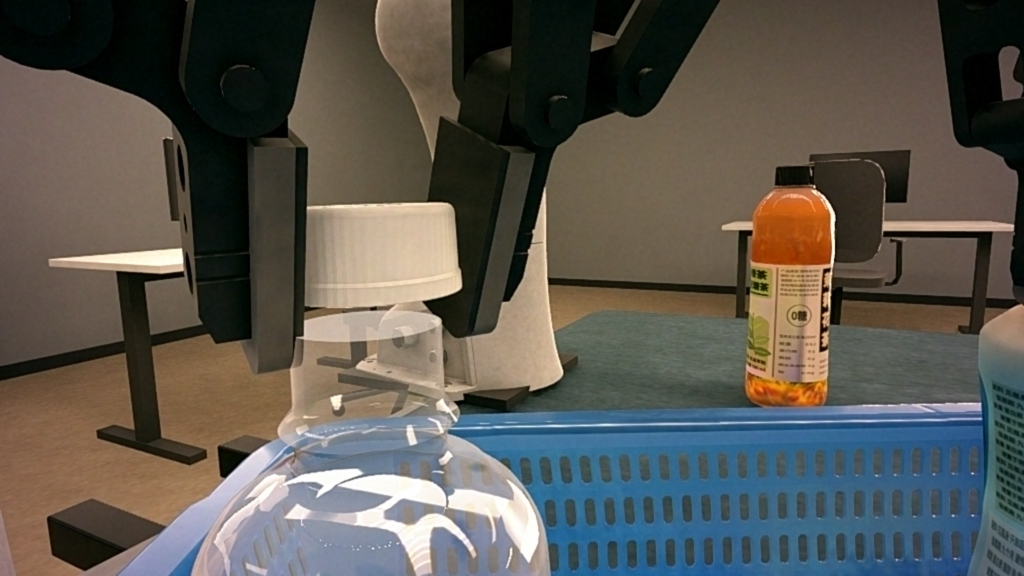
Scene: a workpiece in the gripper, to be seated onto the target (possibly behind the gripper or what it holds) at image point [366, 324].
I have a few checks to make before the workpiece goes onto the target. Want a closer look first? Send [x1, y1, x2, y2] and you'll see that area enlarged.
[240, 140, 510, 410]
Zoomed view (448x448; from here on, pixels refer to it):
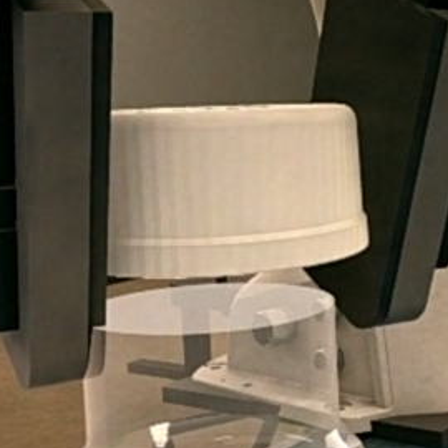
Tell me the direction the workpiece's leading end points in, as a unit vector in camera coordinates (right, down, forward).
[0.03, 0.99, 0.16]
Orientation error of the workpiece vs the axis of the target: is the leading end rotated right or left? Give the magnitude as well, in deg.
right, 1°
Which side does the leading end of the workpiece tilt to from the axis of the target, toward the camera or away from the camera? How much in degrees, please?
away, 1°
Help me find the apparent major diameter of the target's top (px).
255 px
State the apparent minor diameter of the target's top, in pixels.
49 px
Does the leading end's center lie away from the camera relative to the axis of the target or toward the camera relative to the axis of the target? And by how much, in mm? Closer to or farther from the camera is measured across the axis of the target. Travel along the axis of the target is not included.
away, 6.3 mm
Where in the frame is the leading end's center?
[224, 250]
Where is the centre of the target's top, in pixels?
[210, 305]
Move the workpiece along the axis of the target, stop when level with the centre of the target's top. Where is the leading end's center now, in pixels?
[226, 293]
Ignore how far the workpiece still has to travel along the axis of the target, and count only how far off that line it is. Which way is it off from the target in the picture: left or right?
Right
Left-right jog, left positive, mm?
1.8 mm
